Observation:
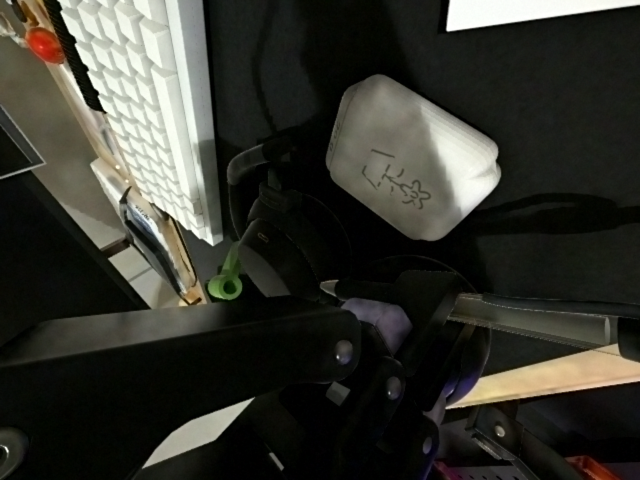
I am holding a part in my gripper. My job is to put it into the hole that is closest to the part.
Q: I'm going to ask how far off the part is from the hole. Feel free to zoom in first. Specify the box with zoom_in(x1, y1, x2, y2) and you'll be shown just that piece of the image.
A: zoom_in(150, 150, 400, 400)
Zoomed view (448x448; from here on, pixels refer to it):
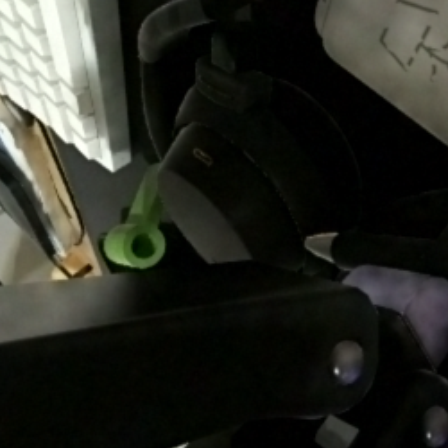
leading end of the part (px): (309, 242)
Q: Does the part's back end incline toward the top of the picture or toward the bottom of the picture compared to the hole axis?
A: down
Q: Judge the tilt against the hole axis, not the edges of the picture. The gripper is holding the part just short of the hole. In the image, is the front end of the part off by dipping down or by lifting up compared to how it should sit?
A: up
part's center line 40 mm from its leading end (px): (403, 258)
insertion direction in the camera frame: [-0.60, 0.10, 0.80]
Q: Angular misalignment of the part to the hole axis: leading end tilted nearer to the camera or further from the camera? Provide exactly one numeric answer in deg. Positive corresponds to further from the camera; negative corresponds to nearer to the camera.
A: 1
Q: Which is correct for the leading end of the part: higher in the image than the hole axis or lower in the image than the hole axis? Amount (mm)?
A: higher, 6.5 mm
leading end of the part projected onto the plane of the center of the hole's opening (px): (146, 234)
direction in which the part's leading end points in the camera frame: [-0.58, 0.04, 0.81]
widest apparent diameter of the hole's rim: 27 px
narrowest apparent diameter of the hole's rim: 25 px
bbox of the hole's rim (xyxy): [131, 232, 157, 259]
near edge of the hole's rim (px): (131, 245)
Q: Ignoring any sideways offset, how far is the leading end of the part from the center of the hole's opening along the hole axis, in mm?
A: Unclear from this far: roughly 137 to 167 mm. A closer look would help.
